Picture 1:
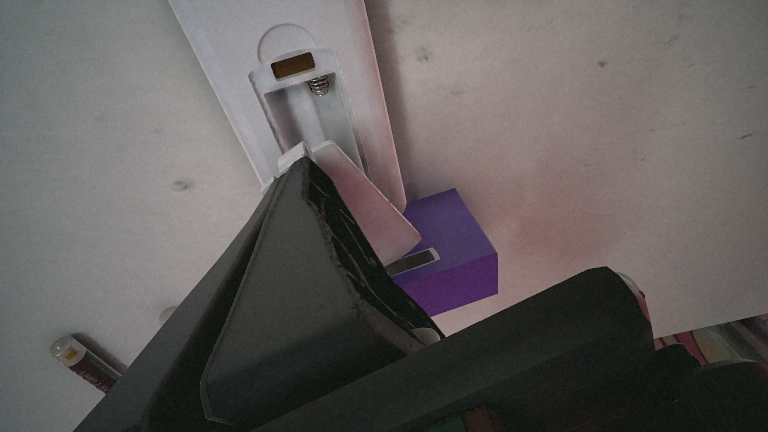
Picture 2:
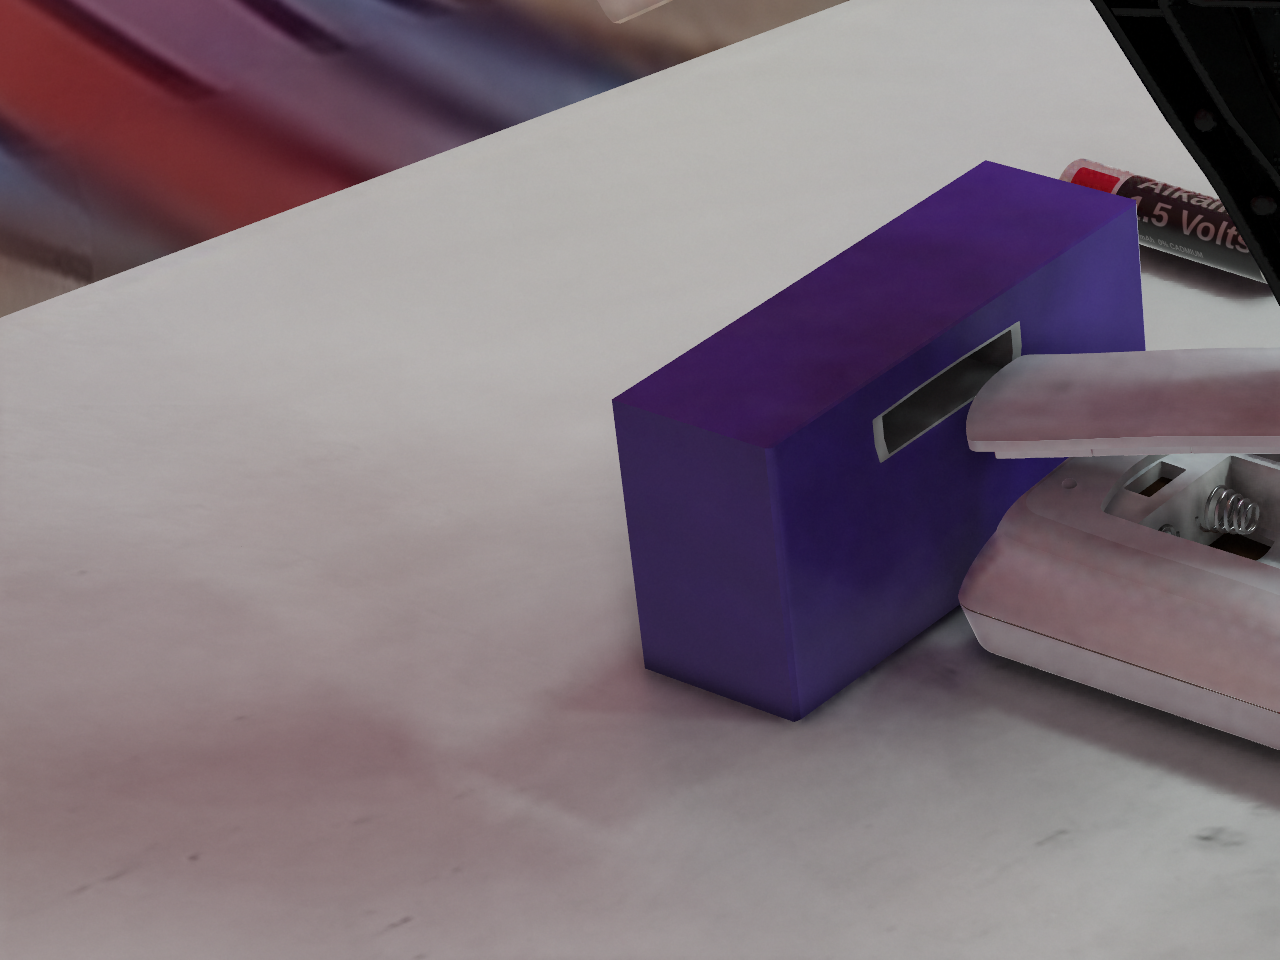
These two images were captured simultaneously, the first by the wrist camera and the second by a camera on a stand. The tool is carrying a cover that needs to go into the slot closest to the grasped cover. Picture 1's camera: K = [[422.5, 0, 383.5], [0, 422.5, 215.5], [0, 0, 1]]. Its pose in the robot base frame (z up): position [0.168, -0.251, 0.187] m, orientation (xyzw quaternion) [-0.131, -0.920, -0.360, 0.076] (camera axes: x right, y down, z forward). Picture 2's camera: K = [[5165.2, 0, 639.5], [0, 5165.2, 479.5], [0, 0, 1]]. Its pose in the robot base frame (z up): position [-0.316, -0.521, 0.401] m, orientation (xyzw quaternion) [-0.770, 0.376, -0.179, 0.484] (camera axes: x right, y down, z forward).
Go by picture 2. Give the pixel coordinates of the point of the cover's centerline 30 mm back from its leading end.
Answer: (1191, 401)
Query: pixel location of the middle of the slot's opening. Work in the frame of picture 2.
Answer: (949, 390)
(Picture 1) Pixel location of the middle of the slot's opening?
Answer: (398, 266)
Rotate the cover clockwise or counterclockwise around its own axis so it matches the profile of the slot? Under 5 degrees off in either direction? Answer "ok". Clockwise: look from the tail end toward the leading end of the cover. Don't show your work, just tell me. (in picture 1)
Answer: ok
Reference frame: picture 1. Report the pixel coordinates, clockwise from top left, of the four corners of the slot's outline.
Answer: (361, 271), (429, 249), (435, 260), (365, 284)
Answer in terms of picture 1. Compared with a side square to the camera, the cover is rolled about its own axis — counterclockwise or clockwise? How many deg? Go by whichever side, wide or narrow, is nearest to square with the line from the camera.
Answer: Clockwise, 21 degrees
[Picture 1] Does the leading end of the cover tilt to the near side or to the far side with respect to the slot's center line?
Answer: Far side
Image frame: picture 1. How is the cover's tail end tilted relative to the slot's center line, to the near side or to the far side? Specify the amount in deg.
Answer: Near side, 8 degrees
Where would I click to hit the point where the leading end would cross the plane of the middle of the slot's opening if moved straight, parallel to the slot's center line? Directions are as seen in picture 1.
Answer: (399, 265)
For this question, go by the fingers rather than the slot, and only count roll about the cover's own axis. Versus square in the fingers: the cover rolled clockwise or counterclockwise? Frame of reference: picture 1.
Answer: Counterclockwise
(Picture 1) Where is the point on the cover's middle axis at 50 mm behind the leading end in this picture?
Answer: (318, 186)
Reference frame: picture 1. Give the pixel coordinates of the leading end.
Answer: (397, 256)
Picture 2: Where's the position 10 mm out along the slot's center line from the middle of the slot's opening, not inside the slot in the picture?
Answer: (1008, 408)
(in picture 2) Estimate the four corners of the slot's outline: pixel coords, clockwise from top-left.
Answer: (881, 414), (1010, 326), (1014, 368), (885, 456)
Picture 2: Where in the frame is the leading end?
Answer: (976, 404)
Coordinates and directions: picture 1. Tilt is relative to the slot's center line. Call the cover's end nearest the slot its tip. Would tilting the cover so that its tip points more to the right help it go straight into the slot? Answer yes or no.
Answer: no
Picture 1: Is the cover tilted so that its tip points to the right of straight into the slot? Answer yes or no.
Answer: yes
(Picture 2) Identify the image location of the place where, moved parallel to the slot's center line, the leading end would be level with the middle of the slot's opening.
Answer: (947, 395)
